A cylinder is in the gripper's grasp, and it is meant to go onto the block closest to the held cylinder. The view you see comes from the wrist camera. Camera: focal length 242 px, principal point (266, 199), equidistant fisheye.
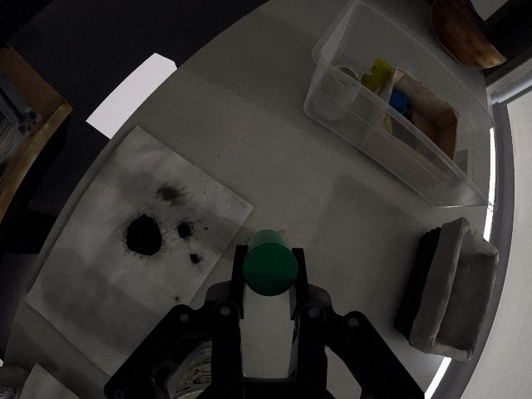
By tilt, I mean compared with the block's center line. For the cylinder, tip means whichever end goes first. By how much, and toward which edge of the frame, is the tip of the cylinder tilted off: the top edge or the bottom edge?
12° toward the top edge

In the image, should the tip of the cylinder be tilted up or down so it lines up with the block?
down

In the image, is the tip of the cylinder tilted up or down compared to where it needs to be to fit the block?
up

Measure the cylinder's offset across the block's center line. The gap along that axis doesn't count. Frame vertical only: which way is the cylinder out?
Toward the top

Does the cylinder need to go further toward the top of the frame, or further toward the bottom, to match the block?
Further toward the bottom

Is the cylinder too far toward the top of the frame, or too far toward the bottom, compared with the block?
Too far toward the top

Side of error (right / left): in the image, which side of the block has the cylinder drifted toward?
Left

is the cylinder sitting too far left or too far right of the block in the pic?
too far left

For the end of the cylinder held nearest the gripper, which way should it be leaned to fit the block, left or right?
right

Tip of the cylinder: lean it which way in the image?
Left
